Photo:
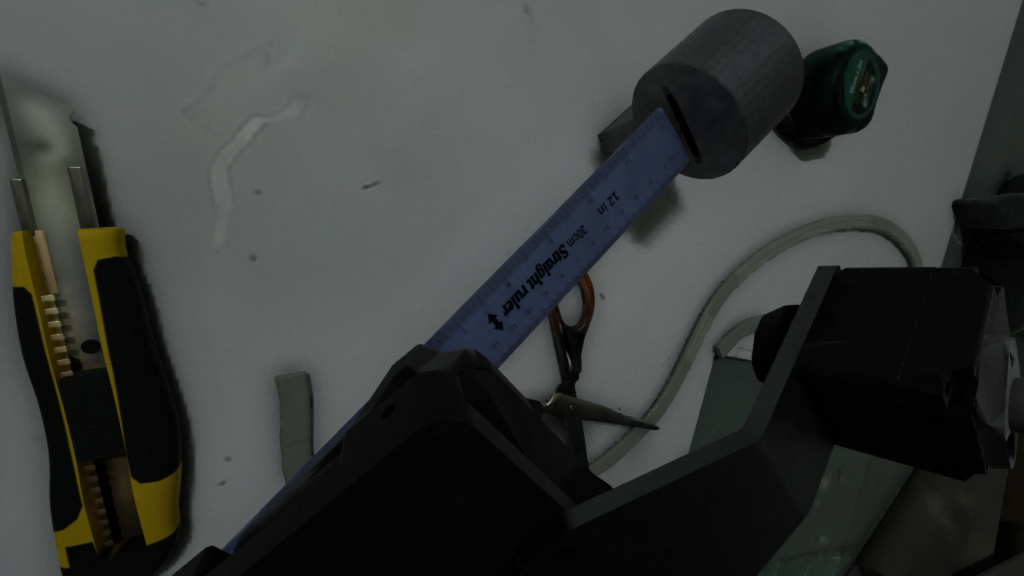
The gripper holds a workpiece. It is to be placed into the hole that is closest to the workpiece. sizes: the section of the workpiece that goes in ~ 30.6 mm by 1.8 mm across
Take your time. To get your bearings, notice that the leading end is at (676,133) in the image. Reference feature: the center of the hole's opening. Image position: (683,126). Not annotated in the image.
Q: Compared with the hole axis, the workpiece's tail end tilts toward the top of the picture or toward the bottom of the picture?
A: Down

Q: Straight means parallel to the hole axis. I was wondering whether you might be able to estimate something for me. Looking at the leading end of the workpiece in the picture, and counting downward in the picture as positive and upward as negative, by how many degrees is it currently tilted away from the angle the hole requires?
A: -2.2°

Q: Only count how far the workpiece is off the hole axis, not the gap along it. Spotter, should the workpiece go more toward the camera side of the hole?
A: Yes

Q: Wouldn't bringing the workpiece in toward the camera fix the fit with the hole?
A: Yes

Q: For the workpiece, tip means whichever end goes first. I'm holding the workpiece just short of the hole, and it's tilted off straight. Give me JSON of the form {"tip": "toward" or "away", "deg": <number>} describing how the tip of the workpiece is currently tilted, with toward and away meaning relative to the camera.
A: {"tip": "toward", "deg": 1.5}

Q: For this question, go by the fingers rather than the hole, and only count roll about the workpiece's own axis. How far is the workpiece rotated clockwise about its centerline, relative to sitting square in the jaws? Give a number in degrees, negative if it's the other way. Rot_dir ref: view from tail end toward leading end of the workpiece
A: -1.3

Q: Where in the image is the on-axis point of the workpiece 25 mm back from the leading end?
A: (642,169)

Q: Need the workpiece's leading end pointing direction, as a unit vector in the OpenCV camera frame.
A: [0.68, -0.71, 0.19]

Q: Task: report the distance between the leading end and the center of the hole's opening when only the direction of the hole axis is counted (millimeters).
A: 4 mm

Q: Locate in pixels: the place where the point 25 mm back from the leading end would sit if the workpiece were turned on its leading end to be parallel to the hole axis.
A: (641,166)

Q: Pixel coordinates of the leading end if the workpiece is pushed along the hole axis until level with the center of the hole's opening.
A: (682,128)

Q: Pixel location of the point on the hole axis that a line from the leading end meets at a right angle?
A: (678,132)
